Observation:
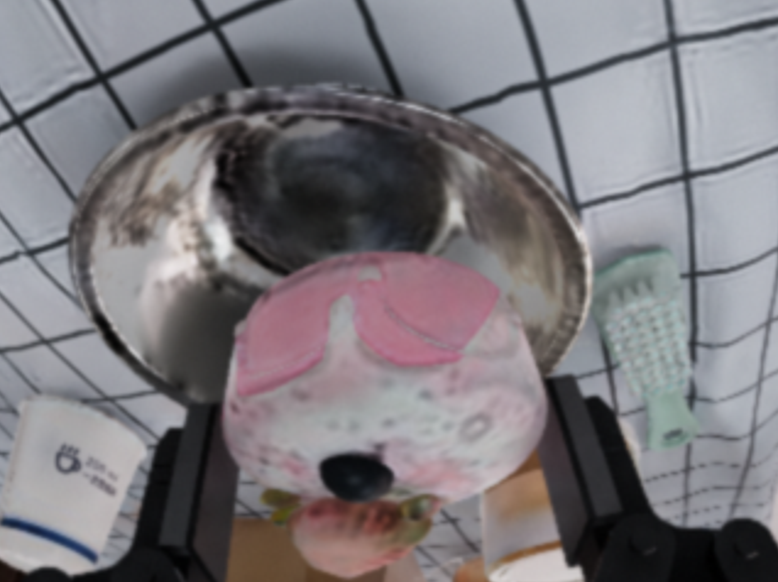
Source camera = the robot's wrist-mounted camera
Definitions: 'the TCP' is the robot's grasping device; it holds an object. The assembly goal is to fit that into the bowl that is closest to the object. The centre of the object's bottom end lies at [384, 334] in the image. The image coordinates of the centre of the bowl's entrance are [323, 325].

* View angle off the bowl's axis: 51.5°
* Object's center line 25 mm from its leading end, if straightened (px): [383, 423]
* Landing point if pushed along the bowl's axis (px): [385, 323]
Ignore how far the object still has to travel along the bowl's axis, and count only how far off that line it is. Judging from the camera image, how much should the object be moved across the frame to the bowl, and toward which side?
15.3 mm toward the left
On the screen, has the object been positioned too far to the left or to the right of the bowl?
It has been positioned too far to the right.
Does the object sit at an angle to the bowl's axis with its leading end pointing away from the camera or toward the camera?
Toward
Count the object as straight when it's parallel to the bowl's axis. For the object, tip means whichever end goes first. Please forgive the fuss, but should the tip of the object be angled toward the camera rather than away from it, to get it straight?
No
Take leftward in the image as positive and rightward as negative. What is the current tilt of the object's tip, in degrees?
4.5°
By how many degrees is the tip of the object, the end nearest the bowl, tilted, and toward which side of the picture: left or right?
4.5° to the left
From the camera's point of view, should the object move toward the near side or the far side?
Toward the far side.
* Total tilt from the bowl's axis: 5.5°
